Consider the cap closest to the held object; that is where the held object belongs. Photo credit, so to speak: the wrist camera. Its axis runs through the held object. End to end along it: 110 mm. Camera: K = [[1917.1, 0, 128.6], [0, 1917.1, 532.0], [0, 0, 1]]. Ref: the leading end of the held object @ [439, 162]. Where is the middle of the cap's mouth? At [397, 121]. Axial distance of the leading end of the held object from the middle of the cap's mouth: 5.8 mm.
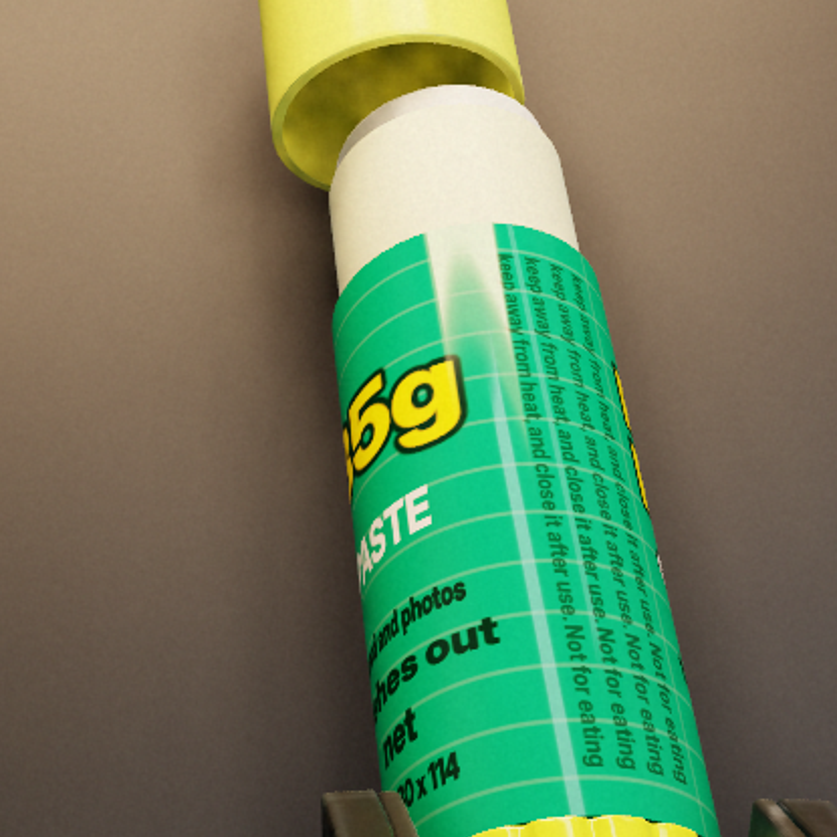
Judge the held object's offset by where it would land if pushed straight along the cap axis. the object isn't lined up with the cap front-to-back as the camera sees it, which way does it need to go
forward, toward the camera
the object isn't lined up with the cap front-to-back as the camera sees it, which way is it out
back, away from the camera
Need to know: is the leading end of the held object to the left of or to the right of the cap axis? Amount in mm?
4.1 mm right
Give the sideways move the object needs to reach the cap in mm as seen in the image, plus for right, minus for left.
-4.1 mm
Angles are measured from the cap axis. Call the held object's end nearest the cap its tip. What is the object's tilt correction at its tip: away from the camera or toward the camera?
The tip needs 8.6° toward the camera.
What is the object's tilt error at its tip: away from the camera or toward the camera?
The tip is off by 8.6° away from the camera.
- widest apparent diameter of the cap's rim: 236 px
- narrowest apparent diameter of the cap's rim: 145 px
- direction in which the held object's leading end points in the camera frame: [-0.02, -0.81, 0.58]
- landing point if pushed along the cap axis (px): [433, 123]
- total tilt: 8.6°
